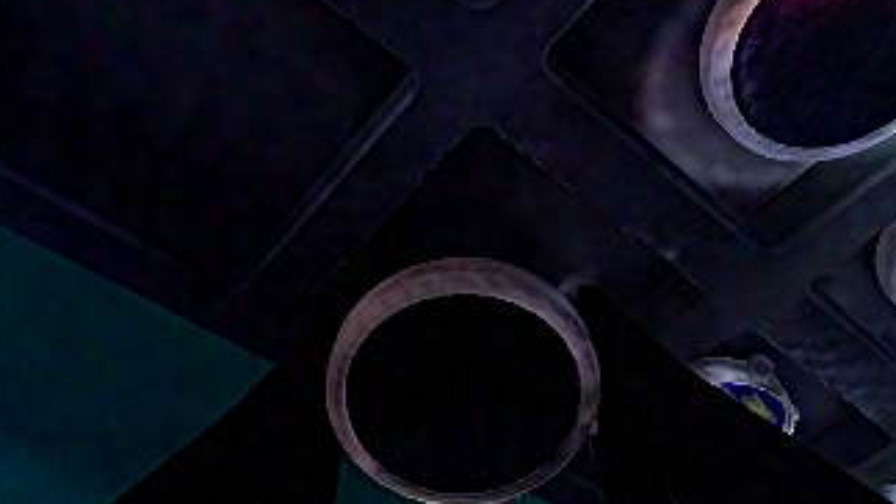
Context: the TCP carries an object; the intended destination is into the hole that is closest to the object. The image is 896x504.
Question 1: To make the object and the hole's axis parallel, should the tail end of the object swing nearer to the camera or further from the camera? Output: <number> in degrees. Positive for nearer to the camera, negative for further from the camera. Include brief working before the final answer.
Leading end at [463, 368]
10 mm back along its center line: [463, 409]
If it were straight, that would be at [464, 420]
The difference has a component of 9.0 px nearer to the camera
At about 4.15 px/mm, that's 9.0 / 4.15 = 2.2 mm
Its tail end leans asin(2.2 / 10) = 13° that way, so its leading end points further from the camera
Final answer: -13

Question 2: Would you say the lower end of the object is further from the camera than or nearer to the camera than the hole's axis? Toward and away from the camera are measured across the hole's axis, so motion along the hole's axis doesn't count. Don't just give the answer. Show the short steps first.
Leading end at [463, 368], hole at [500, 312]
Gap along the axis ≈ 17.4 mm
Pushed straight in, it lands at [461, 296]
Its miss has a component of 17.7 px nearer to the camera
Scale that way ≈ 3.65 px/mm
Offset = 17.7 / 3.65 = 4.8 mm
Final answer: Nearer

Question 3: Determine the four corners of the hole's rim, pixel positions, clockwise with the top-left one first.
[479, 118], [716, 299], [515, 448], [284, 324]

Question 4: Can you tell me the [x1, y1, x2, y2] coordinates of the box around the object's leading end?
[336, 253, 589, 471]

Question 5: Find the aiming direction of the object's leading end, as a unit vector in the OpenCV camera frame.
[-0.02, -0.25, 0.97]

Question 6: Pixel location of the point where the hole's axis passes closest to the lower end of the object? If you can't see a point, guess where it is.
[508, 384]

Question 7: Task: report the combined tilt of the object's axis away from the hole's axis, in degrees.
12

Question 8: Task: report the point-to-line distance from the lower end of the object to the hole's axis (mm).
9.2
